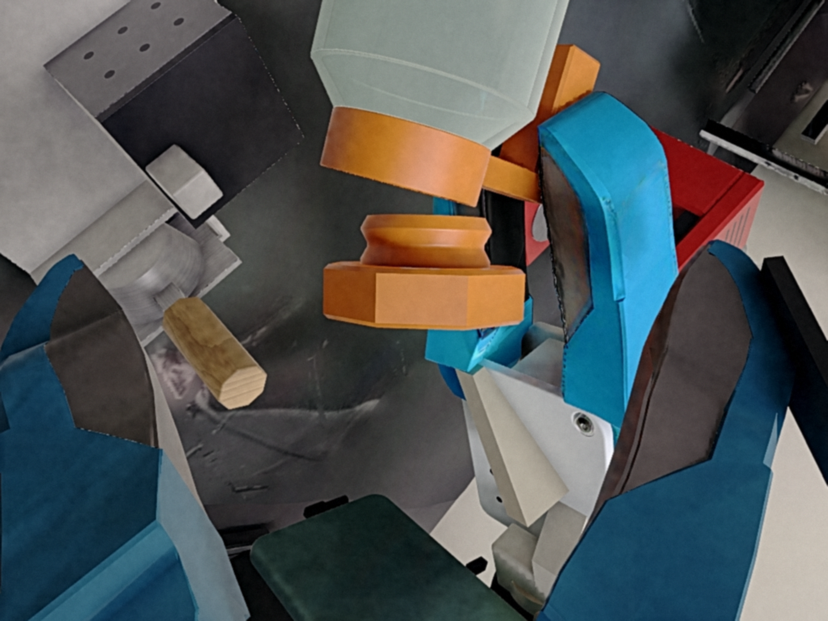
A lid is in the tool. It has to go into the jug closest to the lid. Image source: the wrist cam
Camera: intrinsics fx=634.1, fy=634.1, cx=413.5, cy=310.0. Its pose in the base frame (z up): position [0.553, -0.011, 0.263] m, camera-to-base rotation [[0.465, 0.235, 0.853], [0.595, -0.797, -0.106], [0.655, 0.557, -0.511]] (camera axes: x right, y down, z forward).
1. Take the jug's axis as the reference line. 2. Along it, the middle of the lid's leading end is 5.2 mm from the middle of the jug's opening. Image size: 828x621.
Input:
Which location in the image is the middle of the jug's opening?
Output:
[398, 186]
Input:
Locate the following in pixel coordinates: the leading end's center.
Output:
[426, 217]
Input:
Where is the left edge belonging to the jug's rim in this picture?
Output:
[337, 169]
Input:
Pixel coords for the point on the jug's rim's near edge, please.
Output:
[396, 185]
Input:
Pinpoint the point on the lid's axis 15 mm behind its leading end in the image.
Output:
[424, 282]
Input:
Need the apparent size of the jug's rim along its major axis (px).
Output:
127
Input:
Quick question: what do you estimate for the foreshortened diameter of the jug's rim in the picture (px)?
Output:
0
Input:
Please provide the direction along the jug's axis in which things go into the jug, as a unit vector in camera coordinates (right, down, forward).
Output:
[0.26, -0.95, -0.18]
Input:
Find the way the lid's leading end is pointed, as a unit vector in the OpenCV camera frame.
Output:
[0.03, -0.99, -0.11]
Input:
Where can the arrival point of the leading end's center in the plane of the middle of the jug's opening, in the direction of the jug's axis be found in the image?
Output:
[432, 195]
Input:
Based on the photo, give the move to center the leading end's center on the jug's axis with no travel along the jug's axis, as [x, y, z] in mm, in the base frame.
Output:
[6.6, -2.5, -14.7]
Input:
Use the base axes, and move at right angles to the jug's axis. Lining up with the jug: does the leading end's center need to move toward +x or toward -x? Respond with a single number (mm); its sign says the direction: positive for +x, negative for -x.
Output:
6.6
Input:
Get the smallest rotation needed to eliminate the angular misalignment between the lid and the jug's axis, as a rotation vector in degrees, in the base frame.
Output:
[13, 2, -5]
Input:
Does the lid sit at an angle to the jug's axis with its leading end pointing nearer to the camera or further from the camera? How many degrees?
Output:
4° further
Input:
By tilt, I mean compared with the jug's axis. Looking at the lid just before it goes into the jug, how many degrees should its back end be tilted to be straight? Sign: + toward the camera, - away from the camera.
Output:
-4°
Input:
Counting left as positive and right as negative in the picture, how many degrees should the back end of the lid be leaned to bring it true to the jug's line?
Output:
13°
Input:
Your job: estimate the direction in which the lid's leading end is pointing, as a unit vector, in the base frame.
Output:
[-0.31, 0.82, -0.48]
